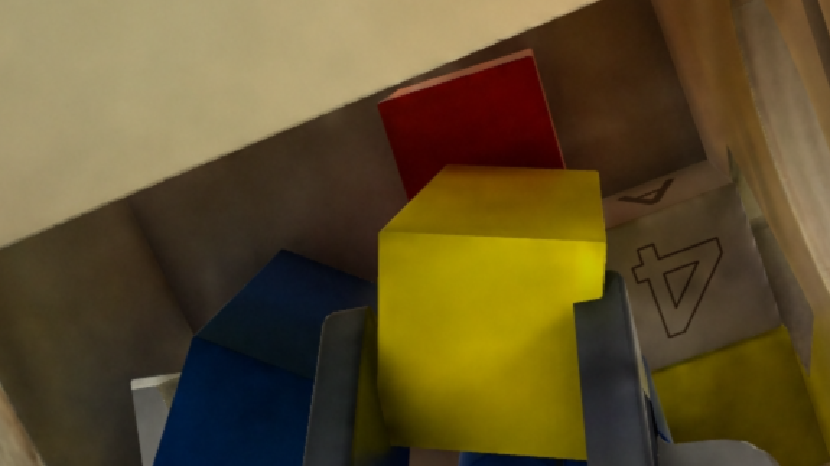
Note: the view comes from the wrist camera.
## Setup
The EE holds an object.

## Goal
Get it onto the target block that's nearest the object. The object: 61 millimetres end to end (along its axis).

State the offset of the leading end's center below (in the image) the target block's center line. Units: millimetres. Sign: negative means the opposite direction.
+2.8

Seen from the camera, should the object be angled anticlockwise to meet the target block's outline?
Yes

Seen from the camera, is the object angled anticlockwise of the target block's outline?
No

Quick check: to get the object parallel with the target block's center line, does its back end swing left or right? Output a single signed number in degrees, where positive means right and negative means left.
+3

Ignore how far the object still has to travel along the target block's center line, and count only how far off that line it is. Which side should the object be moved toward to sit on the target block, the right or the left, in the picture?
left

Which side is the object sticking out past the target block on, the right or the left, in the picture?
right

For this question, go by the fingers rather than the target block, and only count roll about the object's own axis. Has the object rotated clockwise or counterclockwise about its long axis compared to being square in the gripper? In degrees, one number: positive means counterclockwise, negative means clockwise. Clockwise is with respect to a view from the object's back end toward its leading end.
-14

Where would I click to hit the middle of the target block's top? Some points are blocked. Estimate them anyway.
[499, 231]

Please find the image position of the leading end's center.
[518, 248]

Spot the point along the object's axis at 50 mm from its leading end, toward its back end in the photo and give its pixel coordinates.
[493, 335]

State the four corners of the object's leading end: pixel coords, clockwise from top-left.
[445, 163], [598, 170], [588, 330], [441, 321]

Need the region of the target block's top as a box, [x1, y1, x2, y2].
[376, 56, 605, 387]

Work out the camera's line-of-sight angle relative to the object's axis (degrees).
14°

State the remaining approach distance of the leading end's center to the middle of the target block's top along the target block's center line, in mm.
Can't tell exactly from nearly end-on: probably 0 to 15 mm. A side view would settle it.

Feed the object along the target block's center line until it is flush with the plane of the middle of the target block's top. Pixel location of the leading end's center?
[518, 247]

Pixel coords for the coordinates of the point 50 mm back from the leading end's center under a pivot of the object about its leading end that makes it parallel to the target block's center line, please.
[513, 336]
